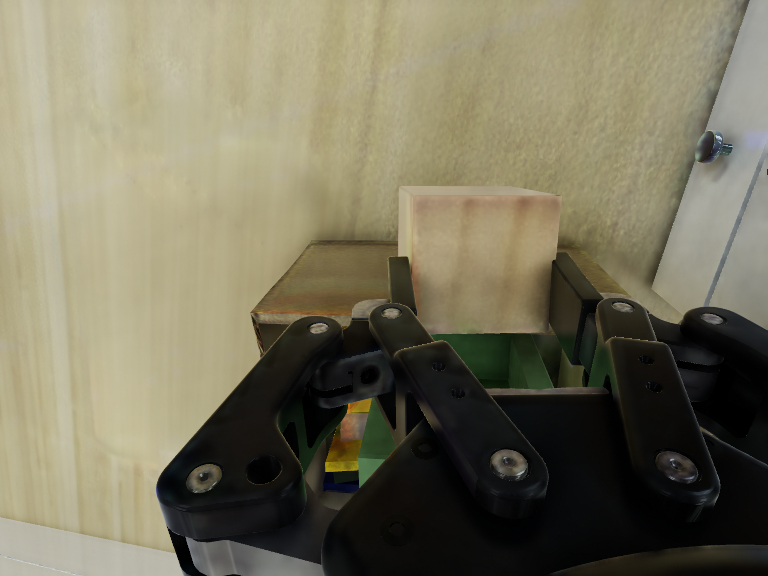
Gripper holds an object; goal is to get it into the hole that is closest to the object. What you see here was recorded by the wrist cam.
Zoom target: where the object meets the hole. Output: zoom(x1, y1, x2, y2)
zoom(240, 110, 680, 550)
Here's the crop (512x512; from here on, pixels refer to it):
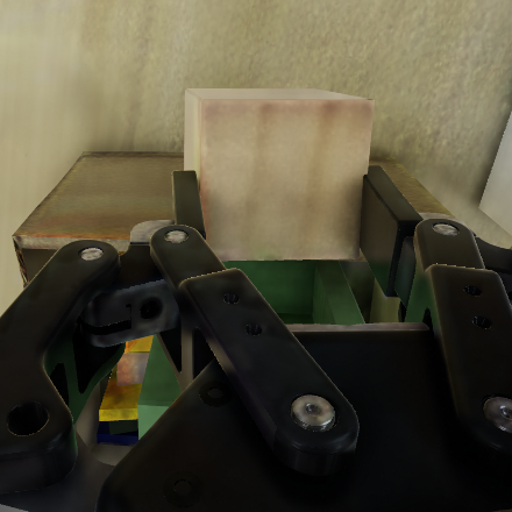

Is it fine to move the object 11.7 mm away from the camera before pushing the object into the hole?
Not yet. Tilt the object's rear end 5° toward the camera, pivoting on its leading end. Turn it 9° clockwise, as seen from its rear end. Then make that move, and push it straight in.

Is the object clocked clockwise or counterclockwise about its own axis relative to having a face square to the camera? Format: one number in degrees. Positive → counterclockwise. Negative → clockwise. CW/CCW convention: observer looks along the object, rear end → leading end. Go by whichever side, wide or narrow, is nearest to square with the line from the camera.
13

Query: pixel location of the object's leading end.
[260, 233]

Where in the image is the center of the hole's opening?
[258, 291]

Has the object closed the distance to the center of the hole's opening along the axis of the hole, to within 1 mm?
no

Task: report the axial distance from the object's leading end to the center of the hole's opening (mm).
27.7 mm

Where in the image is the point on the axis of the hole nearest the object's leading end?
[261, 221]

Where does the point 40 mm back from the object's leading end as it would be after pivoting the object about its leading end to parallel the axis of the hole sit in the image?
[266, 114]

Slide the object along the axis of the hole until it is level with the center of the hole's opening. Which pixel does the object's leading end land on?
[257, 307]
